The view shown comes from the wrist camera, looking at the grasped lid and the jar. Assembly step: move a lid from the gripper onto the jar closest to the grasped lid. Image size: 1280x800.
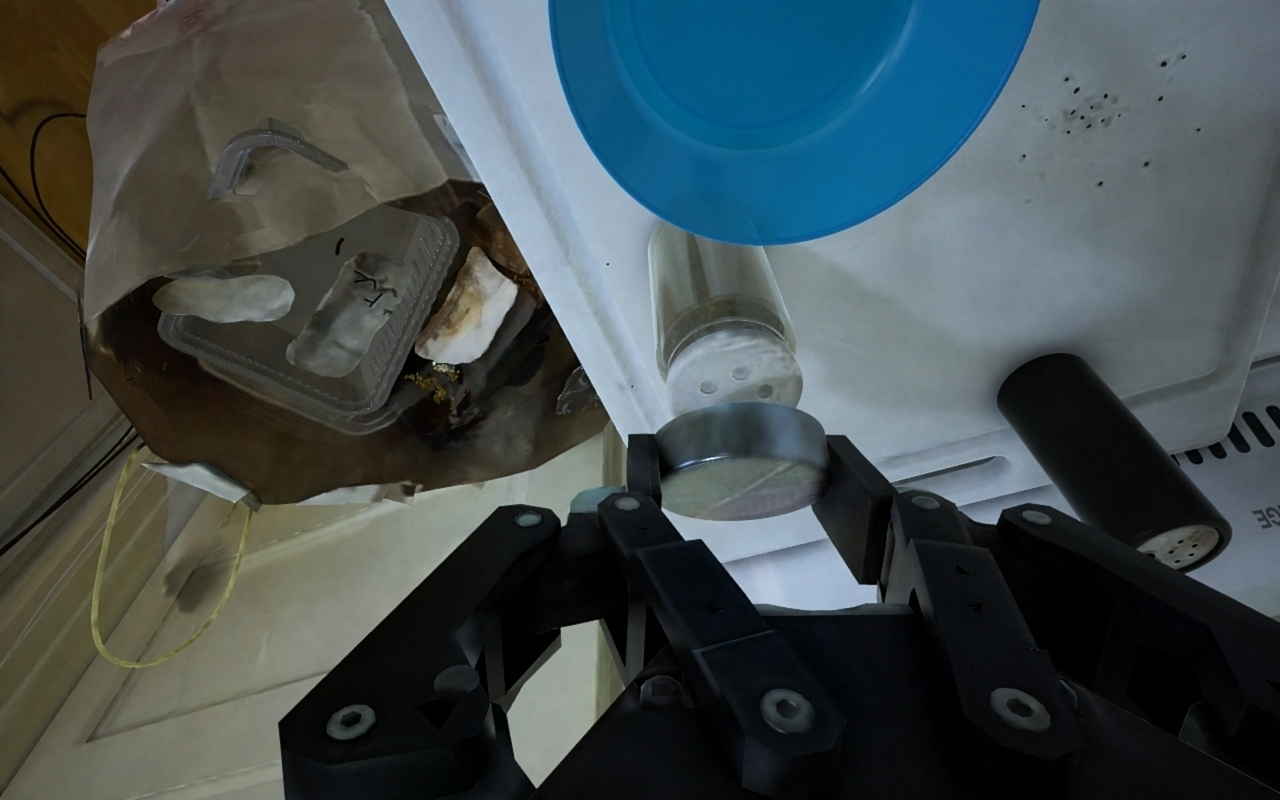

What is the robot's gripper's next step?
Tilt the lid's rear end 6 degrees right and 20 degrees to the near side, pivoting on its leading end. Shift the lid 2.2 mm right. Then guide it straight on.
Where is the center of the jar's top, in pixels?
(734, 396)
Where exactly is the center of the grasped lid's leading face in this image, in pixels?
(736, 442)
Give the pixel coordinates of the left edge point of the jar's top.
(667, 410)
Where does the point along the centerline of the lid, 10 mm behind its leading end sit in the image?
(739, 478)
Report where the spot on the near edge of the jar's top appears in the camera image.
(723, 341)
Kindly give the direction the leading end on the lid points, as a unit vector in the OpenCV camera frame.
[-0.01, -0.87, 0.49]
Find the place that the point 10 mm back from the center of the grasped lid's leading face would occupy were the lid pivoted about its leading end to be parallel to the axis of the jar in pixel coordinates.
(742, 470)
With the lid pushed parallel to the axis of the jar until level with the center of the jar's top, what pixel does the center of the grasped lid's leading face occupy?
(727, 397)
